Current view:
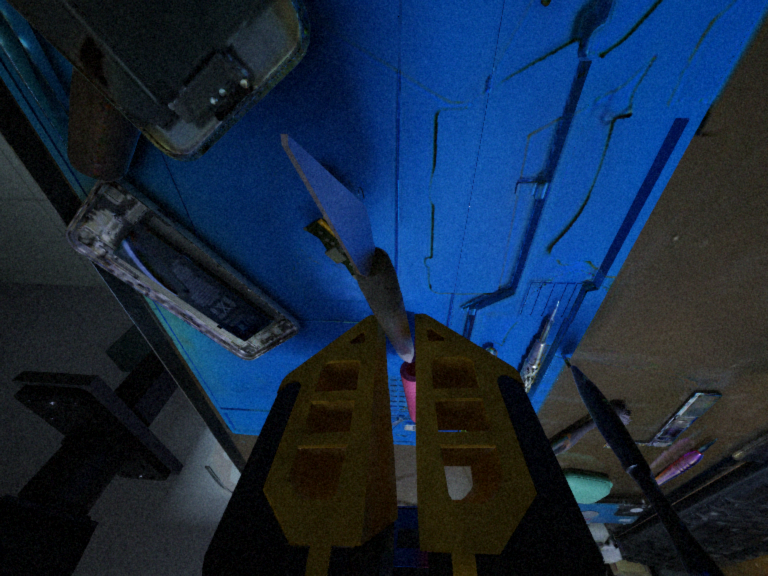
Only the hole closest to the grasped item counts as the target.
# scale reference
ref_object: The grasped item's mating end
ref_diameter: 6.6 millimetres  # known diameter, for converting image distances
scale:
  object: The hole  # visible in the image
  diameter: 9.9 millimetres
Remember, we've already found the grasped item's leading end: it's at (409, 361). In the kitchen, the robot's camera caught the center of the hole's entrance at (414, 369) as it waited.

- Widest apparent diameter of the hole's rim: 17 px
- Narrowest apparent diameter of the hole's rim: 14 px
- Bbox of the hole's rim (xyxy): [406, 362, 423, 376]
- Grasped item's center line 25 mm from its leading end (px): (407, 354)
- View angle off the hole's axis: 37.9 degrees
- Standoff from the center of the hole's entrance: 2 mm
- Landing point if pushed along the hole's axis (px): (410, 363)
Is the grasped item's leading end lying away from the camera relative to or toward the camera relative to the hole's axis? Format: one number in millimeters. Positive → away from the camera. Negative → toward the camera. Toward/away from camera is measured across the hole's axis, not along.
5
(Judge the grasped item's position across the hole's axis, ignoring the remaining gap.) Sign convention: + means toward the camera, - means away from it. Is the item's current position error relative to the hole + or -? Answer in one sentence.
The error is -.
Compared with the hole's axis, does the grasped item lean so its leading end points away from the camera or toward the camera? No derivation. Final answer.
Away
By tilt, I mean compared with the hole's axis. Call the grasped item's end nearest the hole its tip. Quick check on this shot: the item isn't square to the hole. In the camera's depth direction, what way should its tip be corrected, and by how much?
Toward the camera, 32.2°
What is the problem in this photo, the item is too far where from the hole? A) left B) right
A
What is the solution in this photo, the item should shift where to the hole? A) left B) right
B
